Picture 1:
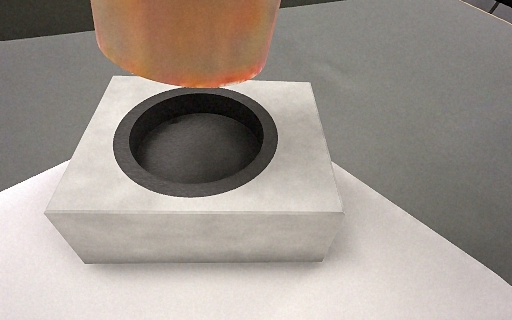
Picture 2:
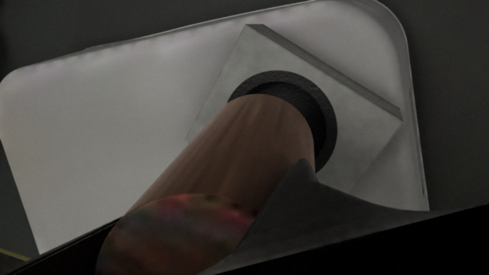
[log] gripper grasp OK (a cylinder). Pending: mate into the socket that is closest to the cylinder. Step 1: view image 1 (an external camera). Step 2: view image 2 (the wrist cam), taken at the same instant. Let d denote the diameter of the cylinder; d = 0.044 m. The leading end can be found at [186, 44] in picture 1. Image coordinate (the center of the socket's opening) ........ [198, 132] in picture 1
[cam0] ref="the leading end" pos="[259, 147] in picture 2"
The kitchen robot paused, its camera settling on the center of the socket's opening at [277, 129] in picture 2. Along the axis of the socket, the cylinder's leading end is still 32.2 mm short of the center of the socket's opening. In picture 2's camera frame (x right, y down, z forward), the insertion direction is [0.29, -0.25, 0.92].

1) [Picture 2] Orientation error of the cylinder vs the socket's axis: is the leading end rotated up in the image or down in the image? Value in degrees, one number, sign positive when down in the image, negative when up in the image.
-1
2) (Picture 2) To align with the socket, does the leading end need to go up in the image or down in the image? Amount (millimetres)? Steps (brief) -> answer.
Leading end at [259, 147], socket at [277, 129]
Gap along the axis ≈ 32.2 mm
Pushed straight in, it lands at [276, 128]
Its miss has a component of 0.6 px up in the image
Scale that way ≈ 2.03 px/mm
Offset = 0.6 / 2.03 = 0.3 mm
=> 0.3 mm down
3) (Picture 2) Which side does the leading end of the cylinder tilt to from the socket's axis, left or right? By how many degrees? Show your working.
Leading end at [259, 147]
50 mm back along its center line: [240, 199]
If it were straight, that would be at [214, 193]
The difference has a component of 25.0 px right
At about 3.22 px/mm, that's 25.0 / 3.22 = 7.8 mm
Its rear end leans asin(7.8 / 50) = 9° that way, so its leading end points left
=> 9° left
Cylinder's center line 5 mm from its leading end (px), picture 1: [187, 25]
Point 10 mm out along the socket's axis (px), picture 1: [195, 109]
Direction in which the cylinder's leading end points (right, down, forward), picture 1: [-0.20, 0.71, 0.68]
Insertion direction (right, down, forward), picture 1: [-0.06, 0.68, 0.73]
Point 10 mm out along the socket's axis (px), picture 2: [272, 134]
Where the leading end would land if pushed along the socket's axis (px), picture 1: [196, 131]
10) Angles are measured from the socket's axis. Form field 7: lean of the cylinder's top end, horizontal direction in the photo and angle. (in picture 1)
Right, 9°
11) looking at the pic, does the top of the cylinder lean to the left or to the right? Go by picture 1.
right
